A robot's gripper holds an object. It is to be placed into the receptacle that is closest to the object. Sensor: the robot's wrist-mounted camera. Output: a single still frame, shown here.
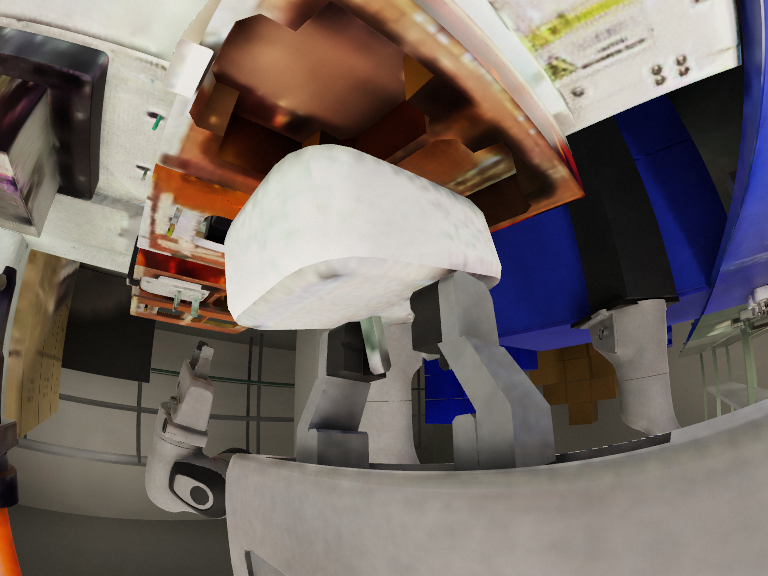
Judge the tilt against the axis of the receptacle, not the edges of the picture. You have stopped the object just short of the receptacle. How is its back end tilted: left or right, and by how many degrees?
Right, 12°
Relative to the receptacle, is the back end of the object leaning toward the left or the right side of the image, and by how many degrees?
Toward the right side, 12 degrees
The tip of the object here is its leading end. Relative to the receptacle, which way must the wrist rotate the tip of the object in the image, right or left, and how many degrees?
Right, 12 degrees
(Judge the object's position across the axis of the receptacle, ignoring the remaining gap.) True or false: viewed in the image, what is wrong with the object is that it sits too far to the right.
True
